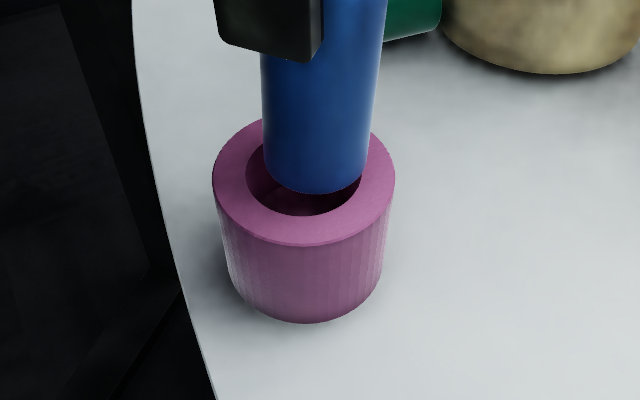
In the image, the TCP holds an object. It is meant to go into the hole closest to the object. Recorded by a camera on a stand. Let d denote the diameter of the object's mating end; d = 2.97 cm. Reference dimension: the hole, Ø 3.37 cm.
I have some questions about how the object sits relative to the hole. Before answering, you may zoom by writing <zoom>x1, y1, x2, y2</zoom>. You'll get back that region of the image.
<zoom>180, 10, 430, 260</zoom>
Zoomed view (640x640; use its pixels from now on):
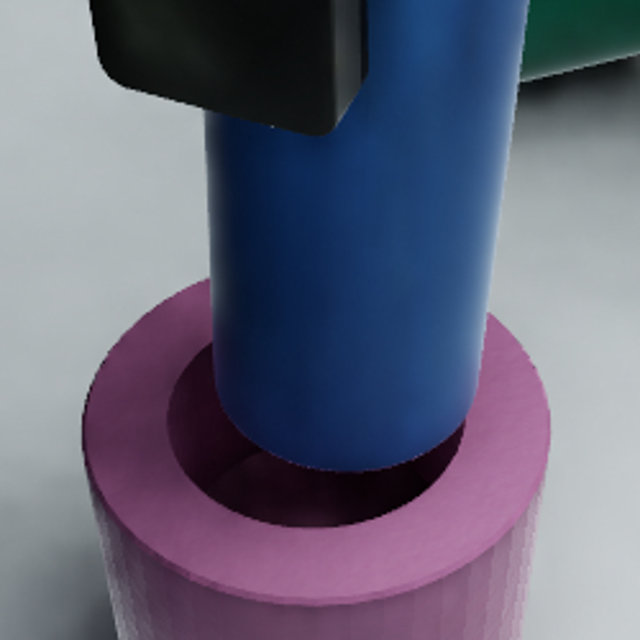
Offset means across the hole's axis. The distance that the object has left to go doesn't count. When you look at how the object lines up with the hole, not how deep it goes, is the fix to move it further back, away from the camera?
No
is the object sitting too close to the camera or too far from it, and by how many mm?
too far from the camera, 2.2 mm
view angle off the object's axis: 44 deg
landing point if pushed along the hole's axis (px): [346, 396]
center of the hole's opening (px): [316, 411]
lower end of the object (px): [346, 377]
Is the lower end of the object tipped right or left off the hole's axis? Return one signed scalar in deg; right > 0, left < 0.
-1
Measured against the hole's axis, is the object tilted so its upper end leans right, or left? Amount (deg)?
1 deg right
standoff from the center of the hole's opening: 3.1 mm
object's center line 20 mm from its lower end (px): [351, 239]
